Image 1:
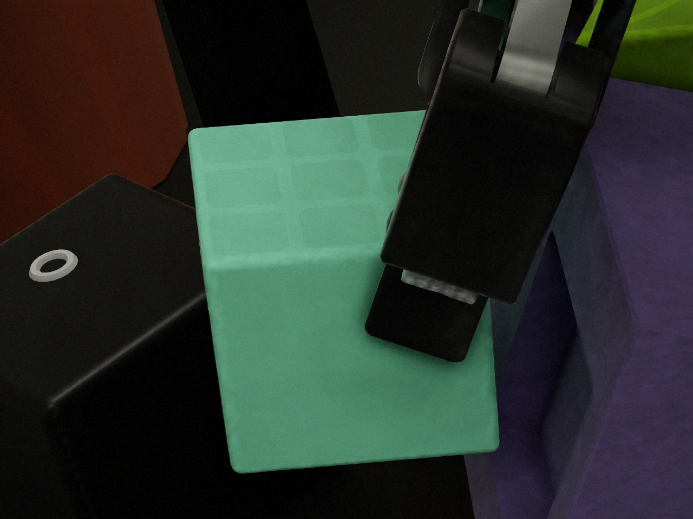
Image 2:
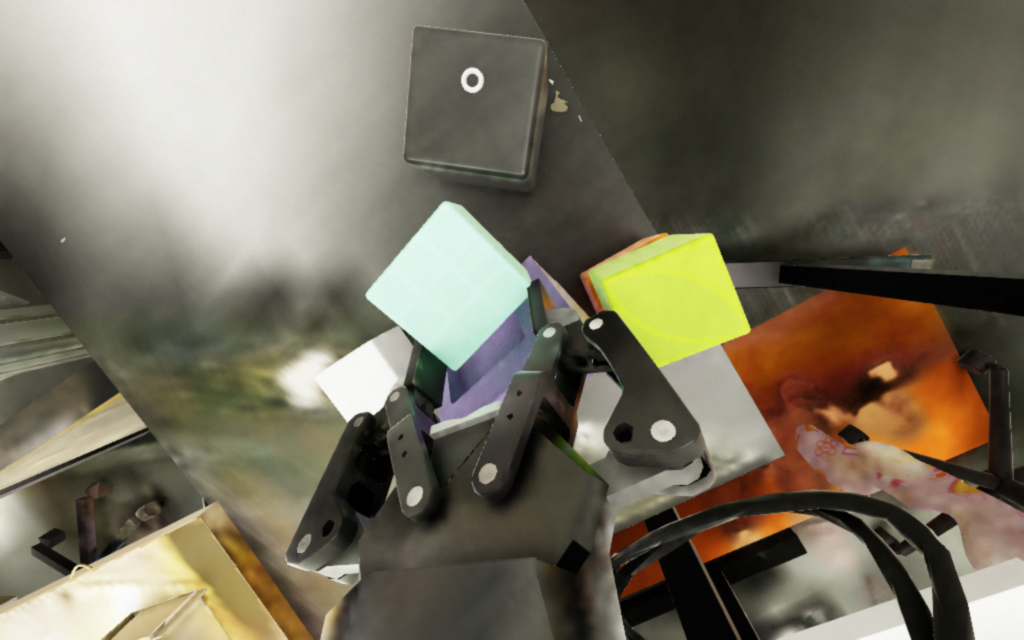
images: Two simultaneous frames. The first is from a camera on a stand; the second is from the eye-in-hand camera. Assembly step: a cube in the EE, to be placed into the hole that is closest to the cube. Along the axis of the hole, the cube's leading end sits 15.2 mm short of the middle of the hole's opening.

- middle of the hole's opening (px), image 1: (534, 409)
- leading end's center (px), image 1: (473, 276)
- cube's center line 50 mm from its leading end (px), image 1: (247, 306)
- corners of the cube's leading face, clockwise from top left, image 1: (445, 105), (487, 240), (502, 454), (461, 307)
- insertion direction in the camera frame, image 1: [0.97, 0.16, 0.19]
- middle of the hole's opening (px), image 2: (480, 345)
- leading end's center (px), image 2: (495, 317)
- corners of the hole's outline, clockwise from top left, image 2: (444, 351), (504, 293), (526, 337), (451, 405)
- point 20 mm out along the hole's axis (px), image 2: (456, 328)
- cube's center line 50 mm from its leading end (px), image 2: (427, 257)
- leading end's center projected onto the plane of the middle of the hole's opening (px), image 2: (513, 332)
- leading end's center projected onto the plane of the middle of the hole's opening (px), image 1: (539, 287)

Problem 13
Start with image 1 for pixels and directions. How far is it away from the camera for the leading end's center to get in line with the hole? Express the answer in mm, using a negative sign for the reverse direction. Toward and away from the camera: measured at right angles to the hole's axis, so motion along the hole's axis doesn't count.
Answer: -12

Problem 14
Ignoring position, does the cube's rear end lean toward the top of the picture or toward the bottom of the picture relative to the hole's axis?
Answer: down

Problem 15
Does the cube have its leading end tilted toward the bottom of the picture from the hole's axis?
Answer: no

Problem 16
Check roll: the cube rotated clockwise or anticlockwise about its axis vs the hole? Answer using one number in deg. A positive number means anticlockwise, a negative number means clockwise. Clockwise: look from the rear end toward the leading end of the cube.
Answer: 2.3

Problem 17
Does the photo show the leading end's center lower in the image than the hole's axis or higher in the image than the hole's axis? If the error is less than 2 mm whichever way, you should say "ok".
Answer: higher

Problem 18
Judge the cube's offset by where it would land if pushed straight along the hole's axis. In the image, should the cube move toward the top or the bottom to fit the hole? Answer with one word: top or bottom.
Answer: bottom

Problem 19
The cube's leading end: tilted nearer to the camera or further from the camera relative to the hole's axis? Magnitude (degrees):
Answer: nearer, 8.5°

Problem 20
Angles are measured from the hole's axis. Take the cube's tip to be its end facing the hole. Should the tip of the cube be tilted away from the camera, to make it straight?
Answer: Yes

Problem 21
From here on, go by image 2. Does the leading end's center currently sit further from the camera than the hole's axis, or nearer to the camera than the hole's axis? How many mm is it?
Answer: nearer, 22 mm

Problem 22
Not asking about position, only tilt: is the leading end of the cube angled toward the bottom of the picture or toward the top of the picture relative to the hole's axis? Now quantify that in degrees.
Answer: down, 3.4°

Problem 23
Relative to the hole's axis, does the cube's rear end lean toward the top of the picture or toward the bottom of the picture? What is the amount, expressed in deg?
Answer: up, 3.4°
